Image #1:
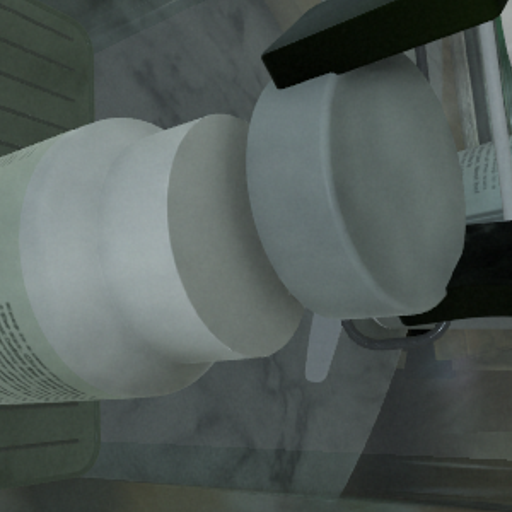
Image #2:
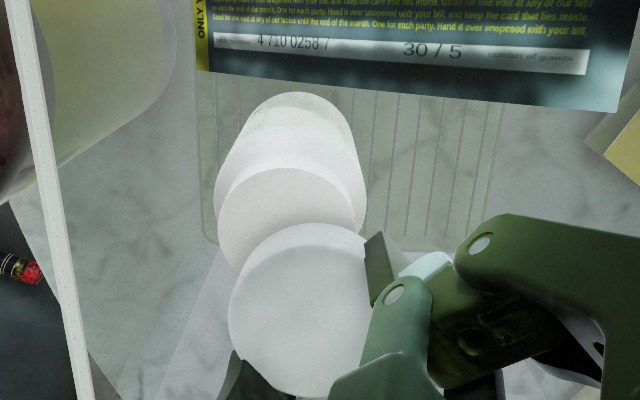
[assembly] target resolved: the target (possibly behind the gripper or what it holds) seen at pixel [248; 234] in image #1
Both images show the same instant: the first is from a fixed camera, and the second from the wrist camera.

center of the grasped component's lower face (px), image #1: x=329, y=192

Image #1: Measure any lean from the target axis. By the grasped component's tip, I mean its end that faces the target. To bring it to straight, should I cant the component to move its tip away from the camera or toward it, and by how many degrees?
Tip toward the camera, 7°

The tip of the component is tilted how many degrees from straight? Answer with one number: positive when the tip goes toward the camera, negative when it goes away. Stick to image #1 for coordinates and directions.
-7°

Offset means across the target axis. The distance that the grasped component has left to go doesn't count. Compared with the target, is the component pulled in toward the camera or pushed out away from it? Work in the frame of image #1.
Pushed out
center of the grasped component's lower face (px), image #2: x=316, y=297
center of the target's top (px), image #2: x=286, y=233
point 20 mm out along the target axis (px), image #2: x=282, y=268
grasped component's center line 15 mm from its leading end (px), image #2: x=314, y=323

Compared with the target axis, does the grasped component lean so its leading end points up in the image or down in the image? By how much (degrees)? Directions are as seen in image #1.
0 degrees
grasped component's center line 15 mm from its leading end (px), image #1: x=403, y=175
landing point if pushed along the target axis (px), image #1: x=299, y=199
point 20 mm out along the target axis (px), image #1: x=359, y=211
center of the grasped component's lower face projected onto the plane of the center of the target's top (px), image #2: x=316, y=286
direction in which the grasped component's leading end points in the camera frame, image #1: [-0.73, 0.13, 0.67]
